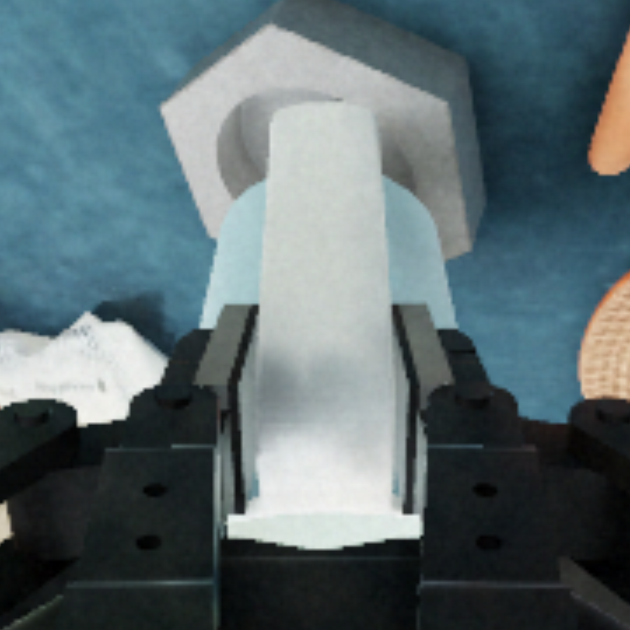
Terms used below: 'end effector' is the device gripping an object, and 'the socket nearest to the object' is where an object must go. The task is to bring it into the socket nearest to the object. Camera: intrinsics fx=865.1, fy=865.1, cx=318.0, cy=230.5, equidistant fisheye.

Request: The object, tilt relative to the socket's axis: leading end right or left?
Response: Left
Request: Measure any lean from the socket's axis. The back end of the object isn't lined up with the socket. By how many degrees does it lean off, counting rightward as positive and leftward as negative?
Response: +19°
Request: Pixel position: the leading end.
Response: (328, 240)
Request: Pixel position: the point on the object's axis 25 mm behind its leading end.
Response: (328, 307)
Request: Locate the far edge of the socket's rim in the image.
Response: (281, 242)
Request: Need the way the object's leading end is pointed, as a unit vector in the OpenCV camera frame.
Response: [0.01, -0.73, 0.68]
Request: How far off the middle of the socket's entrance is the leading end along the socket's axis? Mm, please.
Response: 25 mm
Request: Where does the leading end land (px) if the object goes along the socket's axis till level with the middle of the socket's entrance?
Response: (353, 188)
